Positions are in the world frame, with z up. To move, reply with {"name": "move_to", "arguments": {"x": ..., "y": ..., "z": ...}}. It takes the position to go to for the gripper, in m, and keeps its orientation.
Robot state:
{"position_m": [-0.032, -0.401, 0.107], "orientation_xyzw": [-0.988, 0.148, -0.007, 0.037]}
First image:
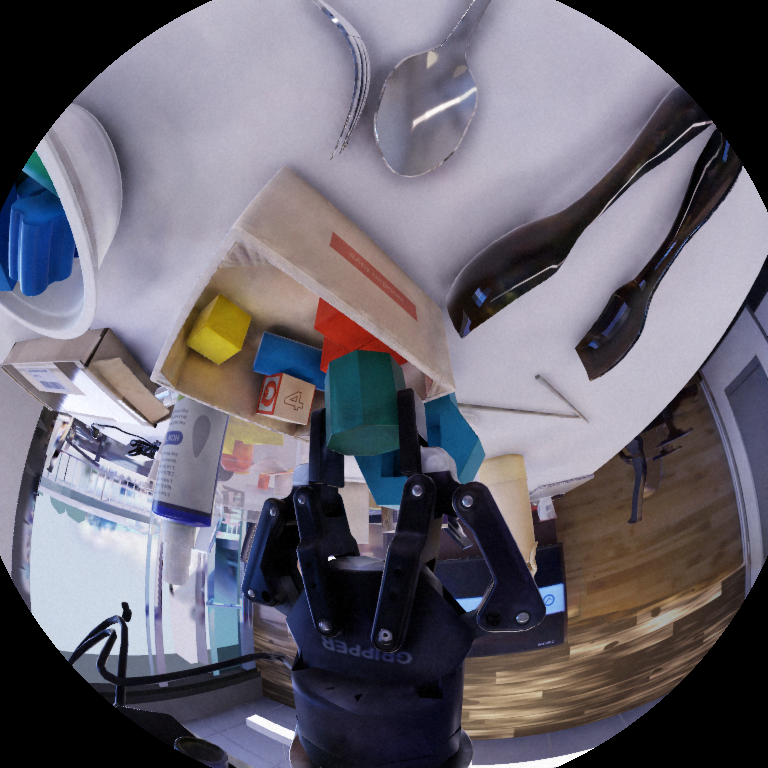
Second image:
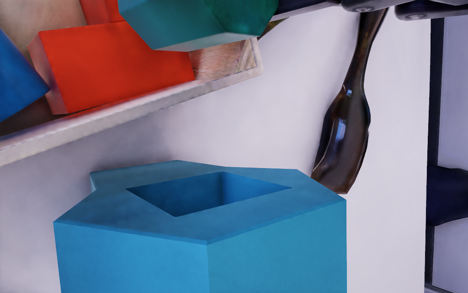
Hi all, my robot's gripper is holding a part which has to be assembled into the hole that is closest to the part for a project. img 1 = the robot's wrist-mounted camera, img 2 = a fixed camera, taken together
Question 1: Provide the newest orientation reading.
[-0.988, 0.148, -0.007, 0.037]
